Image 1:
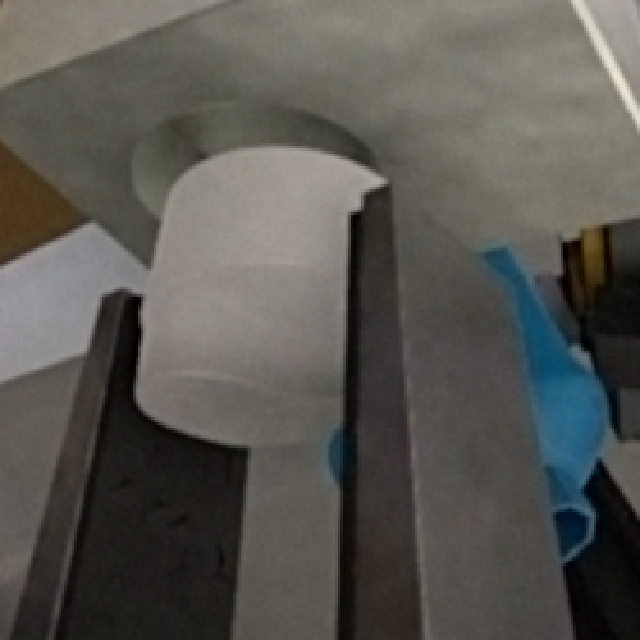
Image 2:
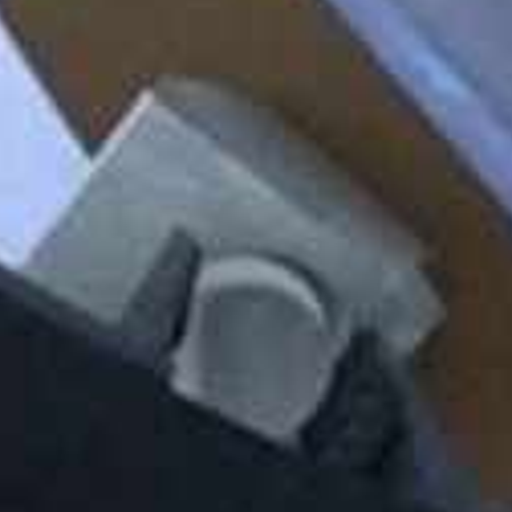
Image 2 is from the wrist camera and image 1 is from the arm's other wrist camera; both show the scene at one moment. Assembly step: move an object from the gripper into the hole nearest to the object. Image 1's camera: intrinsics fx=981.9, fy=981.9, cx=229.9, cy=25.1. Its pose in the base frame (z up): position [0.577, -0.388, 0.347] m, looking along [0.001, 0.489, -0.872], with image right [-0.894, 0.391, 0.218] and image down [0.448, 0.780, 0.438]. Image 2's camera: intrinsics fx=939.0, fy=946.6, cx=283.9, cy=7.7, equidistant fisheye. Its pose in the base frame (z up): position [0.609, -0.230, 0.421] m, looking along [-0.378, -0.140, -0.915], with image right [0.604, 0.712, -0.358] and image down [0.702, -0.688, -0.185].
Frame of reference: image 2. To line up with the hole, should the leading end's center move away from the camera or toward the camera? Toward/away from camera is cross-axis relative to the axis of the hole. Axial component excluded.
Away
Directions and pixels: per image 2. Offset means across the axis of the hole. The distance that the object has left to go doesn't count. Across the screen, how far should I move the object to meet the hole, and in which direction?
4.0 mm to the right
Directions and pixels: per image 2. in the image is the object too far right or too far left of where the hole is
too far left
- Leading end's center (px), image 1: [287, 225]
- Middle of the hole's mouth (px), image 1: [258, 186]
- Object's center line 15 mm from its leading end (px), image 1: [278, 333]
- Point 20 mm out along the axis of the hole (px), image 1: [241, 320]
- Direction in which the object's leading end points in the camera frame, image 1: [0.12, -0.69, 0.71]
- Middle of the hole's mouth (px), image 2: [264, 335]
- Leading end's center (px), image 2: [244, 334]
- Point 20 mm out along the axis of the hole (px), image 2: [266, 374]
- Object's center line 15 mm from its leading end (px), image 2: [243, 363]
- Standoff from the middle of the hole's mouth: 0.0076 m
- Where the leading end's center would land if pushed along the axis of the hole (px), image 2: [244, 320]
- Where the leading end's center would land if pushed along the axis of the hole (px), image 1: [292, 177]
